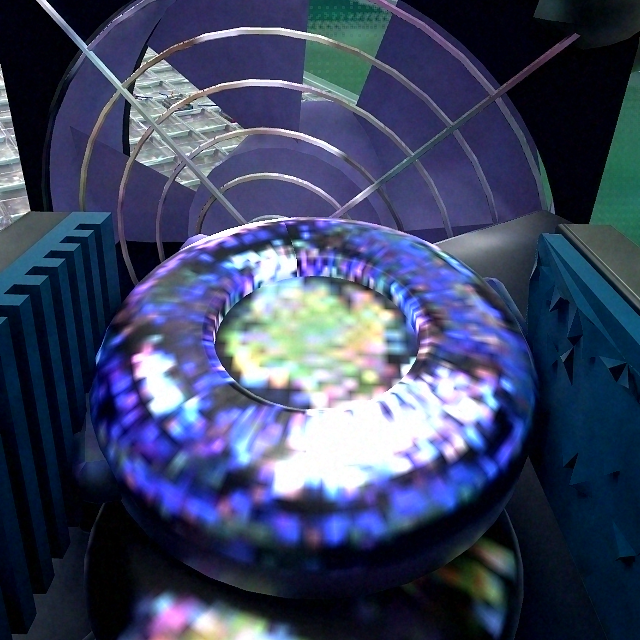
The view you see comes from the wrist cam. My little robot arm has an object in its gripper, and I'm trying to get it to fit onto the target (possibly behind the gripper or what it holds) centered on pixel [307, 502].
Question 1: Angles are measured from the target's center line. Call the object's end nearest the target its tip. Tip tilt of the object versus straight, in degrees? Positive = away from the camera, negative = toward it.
+11°
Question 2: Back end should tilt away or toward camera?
away
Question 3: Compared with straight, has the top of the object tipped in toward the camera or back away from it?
It has tipped 11 degrees in toward the camera.
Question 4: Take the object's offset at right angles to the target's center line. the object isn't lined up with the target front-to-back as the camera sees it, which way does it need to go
forward, toward the camera
